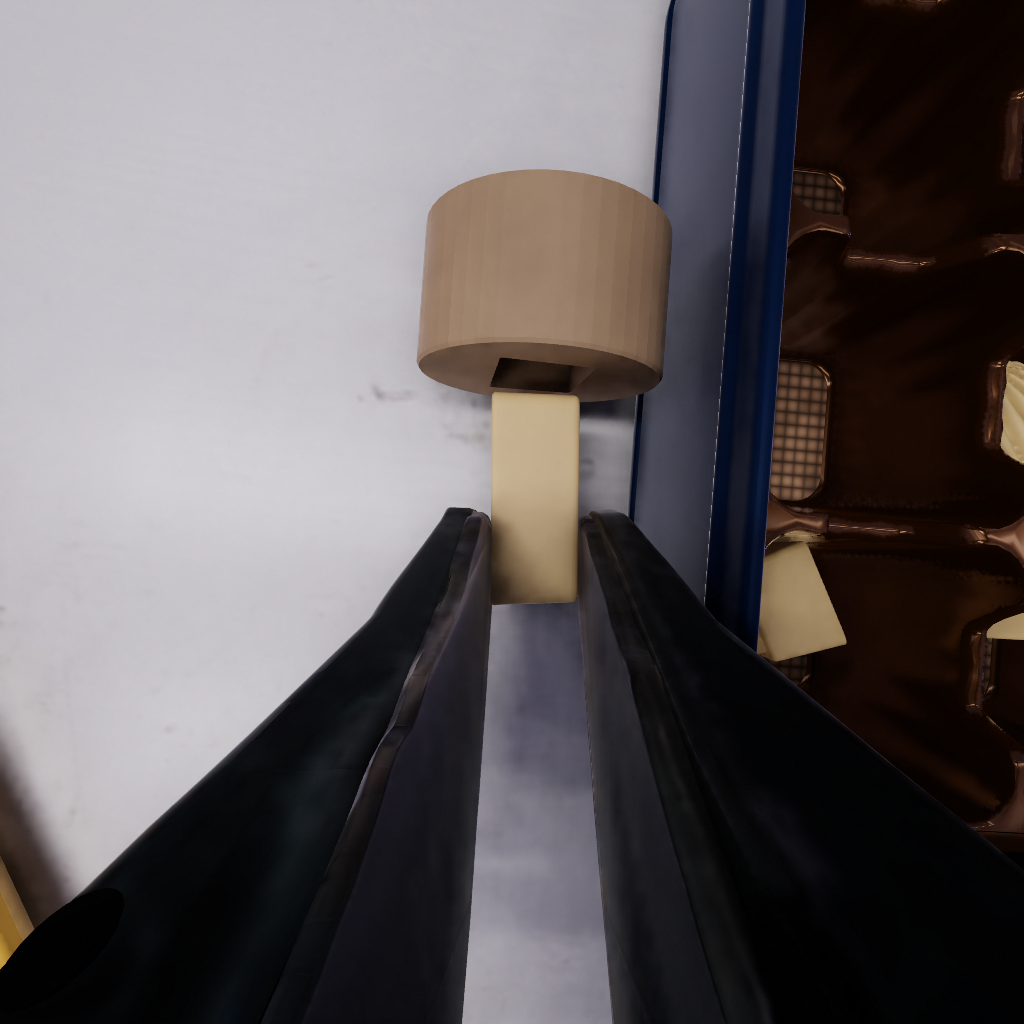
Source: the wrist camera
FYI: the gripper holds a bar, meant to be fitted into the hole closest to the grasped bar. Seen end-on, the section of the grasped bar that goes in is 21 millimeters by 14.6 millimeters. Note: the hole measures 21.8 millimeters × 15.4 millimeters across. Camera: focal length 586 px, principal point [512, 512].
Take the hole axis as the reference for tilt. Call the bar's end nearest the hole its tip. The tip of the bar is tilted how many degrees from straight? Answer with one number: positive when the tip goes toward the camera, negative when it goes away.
+2°
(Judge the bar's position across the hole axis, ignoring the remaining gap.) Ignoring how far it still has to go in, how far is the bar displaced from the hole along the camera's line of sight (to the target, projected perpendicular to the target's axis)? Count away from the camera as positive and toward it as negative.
+3.9 mm
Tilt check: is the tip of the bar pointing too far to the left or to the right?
left
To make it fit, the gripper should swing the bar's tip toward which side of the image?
Right
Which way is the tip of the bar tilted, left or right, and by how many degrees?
Left, 4 degrees
